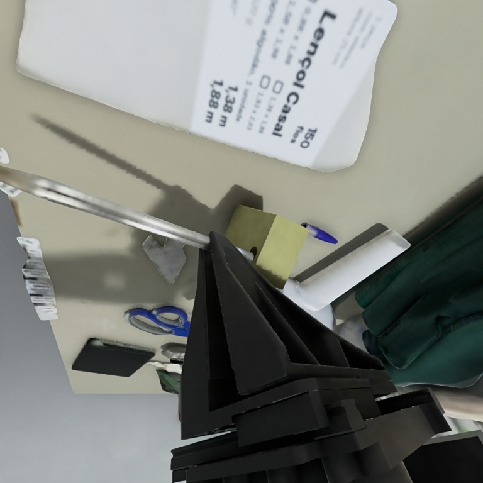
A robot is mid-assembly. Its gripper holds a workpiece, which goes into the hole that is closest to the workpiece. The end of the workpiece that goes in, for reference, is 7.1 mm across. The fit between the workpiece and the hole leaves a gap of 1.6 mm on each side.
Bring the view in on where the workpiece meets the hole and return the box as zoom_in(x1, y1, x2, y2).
zoom_in(190, 200, 290, 300)
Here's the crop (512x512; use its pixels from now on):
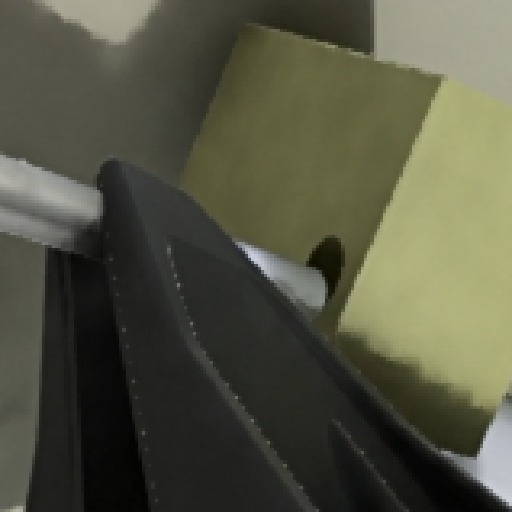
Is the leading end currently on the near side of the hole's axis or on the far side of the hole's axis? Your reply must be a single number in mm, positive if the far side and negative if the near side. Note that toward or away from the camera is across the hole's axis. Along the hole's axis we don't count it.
-2.7
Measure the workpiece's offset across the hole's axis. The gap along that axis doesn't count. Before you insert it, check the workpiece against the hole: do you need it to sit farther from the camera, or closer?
Farther
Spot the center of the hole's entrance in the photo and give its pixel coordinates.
(321, 273)
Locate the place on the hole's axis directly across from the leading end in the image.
(303, 267)
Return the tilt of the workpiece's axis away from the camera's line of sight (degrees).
42.7 degrees
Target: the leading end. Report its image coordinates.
(305, 295)
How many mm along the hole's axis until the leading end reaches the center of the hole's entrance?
2.7 mm
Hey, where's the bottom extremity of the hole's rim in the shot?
(308, 311)
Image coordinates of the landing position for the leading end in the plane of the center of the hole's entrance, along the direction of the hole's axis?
(322, 301)
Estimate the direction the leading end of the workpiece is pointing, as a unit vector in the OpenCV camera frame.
[0.67, 0.26, 0.70]
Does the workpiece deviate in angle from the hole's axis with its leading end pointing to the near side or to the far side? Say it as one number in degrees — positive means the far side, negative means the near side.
19.5
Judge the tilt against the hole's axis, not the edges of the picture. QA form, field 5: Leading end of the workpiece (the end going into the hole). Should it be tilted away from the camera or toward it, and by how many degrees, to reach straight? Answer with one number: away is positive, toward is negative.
-19.5°
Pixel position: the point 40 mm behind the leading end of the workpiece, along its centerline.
(56, 212)
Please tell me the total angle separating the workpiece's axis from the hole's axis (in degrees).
19.5 degrees
